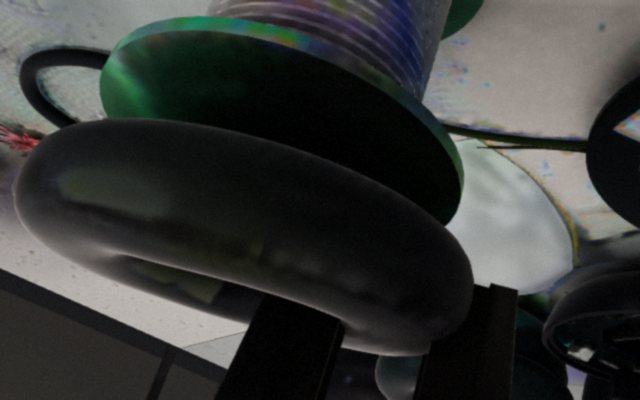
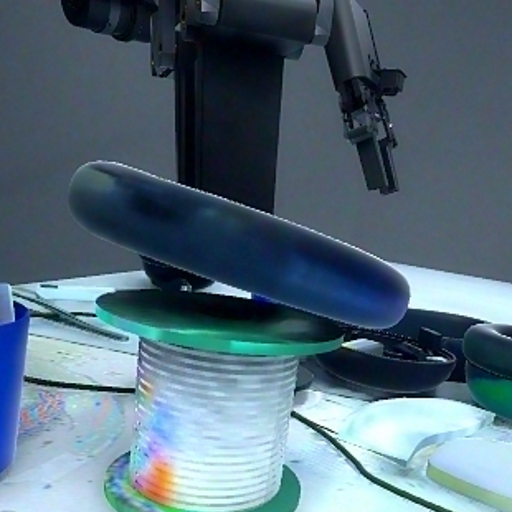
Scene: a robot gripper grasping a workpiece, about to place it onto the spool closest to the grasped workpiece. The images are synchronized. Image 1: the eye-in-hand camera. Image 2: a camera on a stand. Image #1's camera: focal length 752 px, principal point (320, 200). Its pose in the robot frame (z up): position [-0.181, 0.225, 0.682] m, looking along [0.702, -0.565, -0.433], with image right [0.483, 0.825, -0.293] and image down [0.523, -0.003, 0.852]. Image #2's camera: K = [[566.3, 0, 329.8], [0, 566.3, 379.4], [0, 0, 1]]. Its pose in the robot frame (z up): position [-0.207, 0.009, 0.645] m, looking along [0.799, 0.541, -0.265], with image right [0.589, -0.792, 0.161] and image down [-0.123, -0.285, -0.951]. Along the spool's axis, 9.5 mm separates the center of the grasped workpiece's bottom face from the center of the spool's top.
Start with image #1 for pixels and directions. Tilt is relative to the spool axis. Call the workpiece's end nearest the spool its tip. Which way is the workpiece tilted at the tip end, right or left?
Left
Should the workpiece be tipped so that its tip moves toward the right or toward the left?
Its tip should move toward the right.
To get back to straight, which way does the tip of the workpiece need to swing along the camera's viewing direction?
Away from the camera
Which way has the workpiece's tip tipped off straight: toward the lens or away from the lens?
Toward the lens, by 10.8°.
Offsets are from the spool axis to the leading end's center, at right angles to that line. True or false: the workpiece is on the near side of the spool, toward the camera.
False
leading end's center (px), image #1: (258, 206)
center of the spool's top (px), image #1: (276, 159)
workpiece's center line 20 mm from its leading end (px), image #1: (228, 304)
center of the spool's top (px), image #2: (225, 312)
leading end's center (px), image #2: (239, 283)
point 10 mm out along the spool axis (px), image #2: (229, 280)
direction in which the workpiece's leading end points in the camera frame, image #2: [-0.33, 0.93, 0.16]
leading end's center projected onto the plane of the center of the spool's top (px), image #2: (235, 314)
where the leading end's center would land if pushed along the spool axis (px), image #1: (274, 165)
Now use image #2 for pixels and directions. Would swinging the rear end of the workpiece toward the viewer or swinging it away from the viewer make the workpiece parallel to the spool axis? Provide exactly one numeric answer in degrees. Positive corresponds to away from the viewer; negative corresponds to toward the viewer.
-4.3
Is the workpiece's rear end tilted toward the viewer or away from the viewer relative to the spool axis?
away
